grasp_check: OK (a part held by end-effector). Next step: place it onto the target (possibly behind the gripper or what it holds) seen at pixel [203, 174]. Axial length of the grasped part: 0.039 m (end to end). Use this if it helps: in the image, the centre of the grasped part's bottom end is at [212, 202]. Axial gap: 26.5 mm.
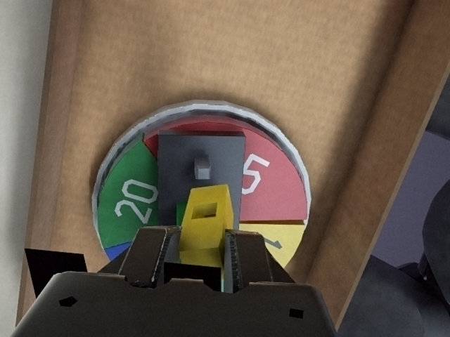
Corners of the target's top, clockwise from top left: [197, 167], [210, 167], [209, 180], [196, 180]
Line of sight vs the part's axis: 30°
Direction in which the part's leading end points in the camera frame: [0.05, -0.42, 0.91]
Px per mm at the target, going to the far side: 2.1
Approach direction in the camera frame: [-0.12, -0.37, 0.92]
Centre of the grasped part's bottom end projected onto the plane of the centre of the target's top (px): [207, 175]
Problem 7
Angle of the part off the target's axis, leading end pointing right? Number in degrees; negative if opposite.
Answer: 10
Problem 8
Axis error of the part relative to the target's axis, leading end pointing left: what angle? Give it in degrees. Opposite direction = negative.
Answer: -10
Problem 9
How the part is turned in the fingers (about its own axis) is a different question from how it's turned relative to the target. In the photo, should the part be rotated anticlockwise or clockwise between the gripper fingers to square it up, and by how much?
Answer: It should be rotated 13° clockwise between the fingers.
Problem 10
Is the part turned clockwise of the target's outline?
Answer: No.
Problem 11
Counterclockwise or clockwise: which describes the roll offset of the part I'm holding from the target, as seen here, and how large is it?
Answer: Counterclockwise, 13°.
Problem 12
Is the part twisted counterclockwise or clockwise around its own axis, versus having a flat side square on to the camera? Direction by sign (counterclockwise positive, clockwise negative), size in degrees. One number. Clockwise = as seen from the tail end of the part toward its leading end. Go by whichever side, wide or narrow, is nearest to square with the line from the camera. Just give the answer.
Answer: 18
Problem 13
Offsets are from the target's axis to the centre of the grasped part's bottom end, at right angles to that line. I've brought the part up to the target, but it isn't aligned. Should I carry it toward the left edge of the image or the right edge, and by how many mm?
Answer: The left edge, 1.4 mm
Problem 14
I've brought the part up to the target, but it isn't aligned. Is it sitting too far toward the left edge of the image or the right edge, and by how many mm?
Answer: The right edge, 1.4 mm
